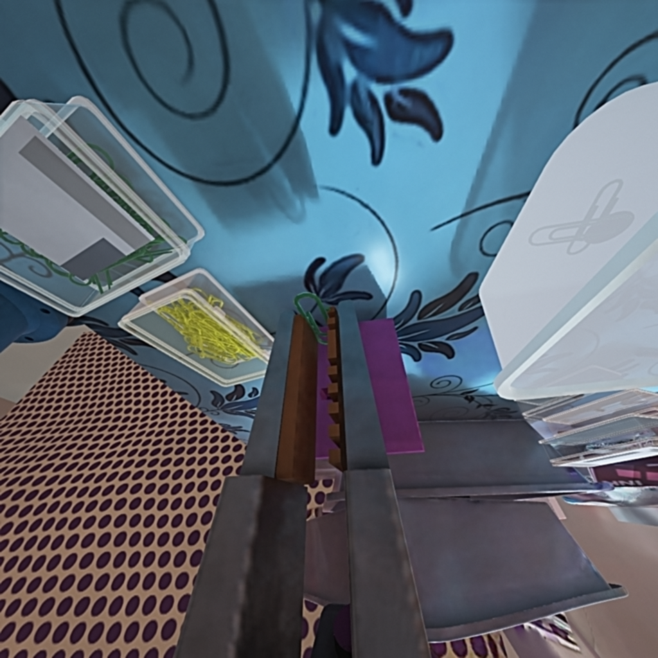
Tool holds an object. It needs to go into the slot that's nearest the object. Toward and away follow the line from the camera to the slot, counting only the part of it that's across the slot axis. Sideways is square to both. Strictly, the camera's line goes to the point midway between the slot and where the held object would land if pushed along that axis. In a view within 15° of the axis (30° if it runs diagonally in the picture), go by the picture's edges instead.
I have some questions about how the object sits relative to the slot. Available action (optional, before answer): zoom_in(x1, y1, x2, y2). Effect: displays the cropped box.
zoom_in(280, 270, 430, 420)
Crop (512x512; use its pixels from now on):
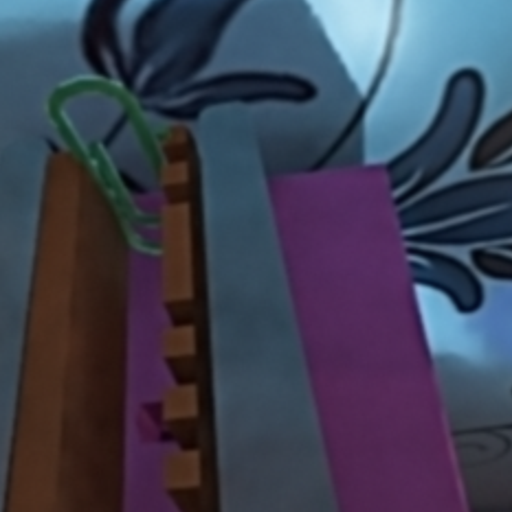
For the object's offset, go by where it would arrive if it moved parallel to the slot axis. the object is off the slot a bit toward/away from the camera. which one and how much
away, 7 mm
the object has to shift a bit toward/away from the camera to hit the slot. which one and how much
toward, 7 mm
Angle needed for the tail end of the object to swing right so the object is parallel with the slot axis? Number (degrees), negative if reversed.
3
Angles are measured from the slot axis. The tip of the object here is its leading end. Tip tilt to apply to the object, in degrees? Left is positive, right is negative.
+3°
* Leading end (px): (174, 250)
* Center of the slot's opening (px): (181, 419)
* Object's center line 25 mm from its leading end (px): (105, 114)
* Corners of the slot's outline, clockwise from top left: (135, 404), (225, 394), (229, 435), (136, 444)
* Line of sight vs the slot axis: 15°
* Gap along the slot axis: 32 mm
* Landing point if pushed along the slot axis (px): (209, 347)
